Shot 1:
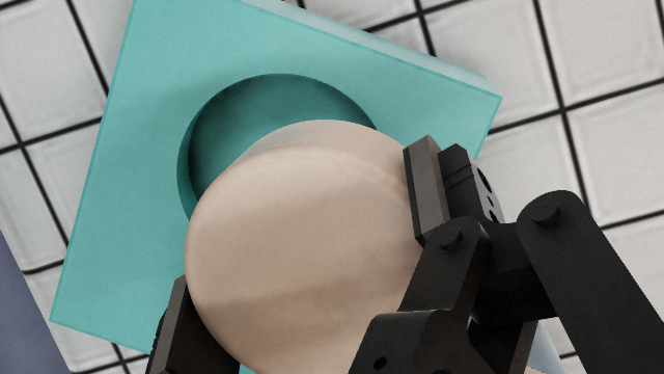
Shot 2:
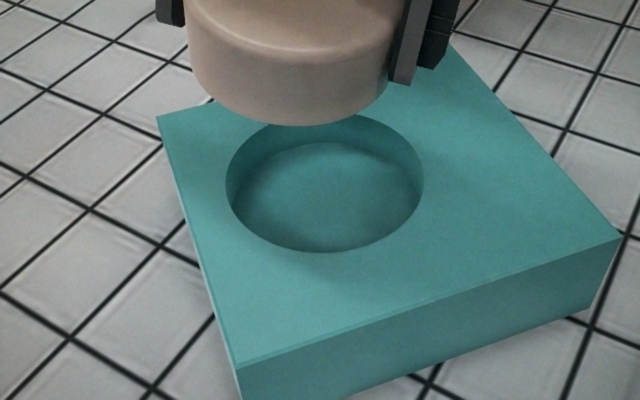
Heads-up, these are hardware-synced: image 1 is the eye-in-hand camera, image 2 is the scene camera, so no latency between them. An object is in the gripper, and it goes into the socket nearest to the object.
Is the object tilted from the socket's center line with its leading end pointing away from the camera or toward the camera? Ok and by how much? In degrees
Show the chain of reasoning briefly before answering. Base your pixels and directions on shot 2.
Leading end at (292, 52)
10 mm back along its center line: (294, 26)
If it were straight, that would be at (290, 24)
The difference has a component of 1.9 px toward the camera
At about 1.84 px/mm, that's 1.9 / 1.84 = 1.0 mm
Its rear end leans asin(1.0 / 10) = 6° that way, so its leading end points away from the camera
Final answer: away, 6°
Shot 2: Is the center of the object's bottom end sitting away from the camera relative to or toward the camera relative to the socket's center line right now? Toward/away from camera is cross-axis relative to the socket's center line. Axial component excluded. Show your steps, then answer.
Shot 2: leading end at (292, 52), socket at (324, 175)
Shot 1: leading end at (331, 236), socket at (282, 180)
Let g be the gap along the axis, d the offset away from shot 2's camera, and s the offset to the right in shot 2
s ≈ -7.8 mm
In shot 2 it looks 38.5 mm out along the axis: 0.71 g + 0.71 d + 0.02 s = 38.5
In shot 1 it looks 17.1 mm across the axis (right is positive): 0.96 d - 0.29 s = 17.1
Solving: g = 39.0 mm, d = 15.5 mm
Final answer: away
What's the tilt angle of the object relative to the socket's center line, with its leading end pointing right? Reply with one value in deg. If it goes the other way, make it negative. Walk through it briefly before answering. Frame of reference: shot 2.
Leading end at (292, 52)
10 mm back along its center line: (294, 26)
If it were straight, that would be at (290, 24)
The difference has a component of 3.6 px right
At about 3.33 px/mm, that's 3.6 / 3.33 = 1.1 mm
Its rear end leans asin(1.1 / 10) = 6° that way, so its leading end points left
Final answer: -6
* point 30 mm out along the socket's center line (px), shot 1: (271, 212)
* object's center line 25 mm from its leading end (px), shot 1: (310, 276)
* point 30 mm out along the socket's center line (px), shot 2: (321, 105)
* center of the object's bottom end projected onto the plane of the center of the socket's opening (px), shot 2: (299, 145)
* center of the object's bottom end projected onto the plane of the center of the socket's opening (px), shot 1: (337, 190)
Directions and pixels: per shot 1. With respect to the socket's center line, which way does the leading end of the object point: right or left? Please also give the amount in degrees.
right, 8°
